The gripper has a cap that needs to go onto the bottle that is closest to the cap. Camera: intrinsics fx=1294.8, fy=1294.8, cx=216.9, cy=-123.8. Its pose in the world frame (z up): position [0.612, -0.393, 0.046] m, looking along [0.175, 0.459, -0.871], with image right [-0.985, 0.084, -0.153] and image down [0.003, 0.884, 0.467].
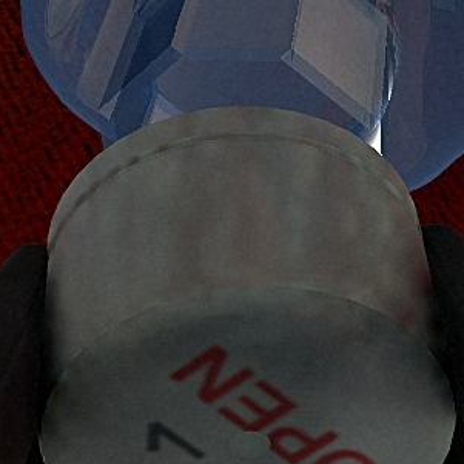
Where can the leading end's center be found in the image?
(233, 249)

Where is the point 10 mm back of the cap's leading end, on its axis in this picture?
(241, 341)

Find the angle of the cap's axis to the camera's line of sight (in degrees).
45

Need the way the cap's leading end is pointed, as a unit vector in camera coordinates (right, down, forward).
[-0.05, -0.48, 0.88]

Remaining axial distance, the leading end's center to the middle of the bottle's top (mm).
5.8 mm

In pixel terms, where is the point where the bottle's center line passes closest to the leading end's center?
(231, 207)

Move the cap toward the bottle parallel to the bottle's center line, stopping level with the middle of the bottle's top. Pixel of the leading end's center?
(243, 203)

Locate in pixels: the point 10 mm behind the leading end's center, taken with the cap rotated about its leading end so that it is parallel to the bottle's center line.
(216, 339)

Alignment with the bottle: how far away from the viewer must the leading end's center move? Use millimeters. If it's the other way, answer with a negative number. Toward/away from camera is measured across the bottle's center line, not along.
-4.7

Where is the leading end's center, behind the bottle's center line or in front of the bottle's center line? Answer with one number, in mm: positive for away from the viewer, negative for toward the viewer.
4.7

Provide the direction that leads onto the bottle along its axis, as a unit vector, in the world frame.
[0.00, 0.00, -1.00]

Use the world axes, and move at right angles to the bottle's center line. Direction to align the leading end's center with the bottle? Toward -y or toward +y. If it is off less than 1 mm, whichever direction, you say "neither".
-y

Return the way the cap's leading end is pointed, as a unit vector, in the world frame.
[0.20, -0.02, -0.98]

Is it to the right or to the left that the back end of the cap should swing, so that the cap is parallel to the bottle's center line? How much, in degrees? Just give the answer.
12° left

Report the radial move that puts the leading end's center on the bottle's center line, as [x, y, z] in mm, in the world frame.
[-0.1, -4.8, 0.0]
